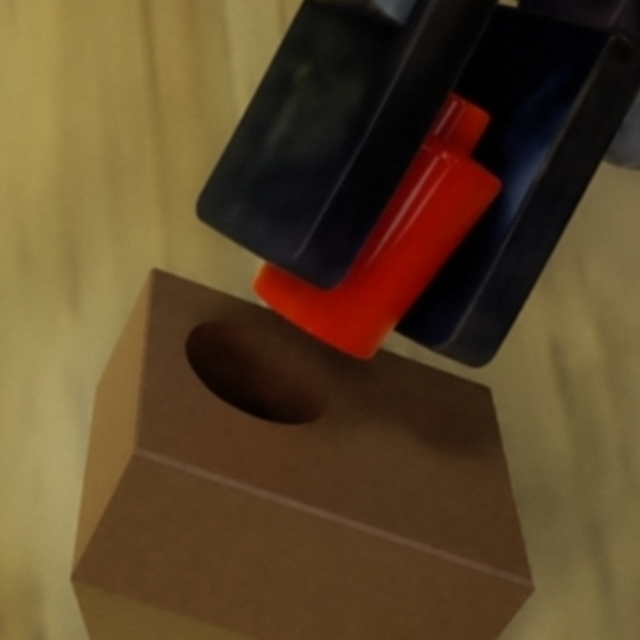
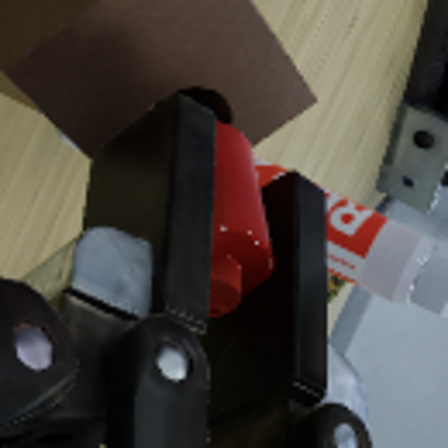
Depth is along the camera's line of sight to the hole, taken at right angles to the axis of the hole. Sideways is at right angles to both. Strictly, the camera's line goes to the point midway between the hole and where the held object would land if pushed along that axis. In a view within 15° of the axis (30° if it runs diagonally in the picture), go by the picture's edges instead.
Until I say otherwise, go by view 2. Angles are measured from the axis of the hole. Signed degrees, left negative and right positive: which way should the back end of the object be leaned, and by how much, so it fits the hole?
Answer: +19°
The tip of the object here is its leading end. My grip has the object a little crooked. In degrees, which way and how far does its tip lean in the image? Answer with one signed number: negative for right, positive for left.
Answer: -19°
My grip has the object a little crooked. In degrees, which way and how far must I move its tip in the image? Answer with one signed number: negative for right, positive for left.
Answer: 19°
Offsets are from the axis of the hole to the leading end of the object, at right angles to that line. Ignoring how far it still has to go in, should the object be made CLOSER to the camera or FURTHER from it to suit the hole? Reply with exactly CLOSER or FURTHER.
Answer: FURTHER
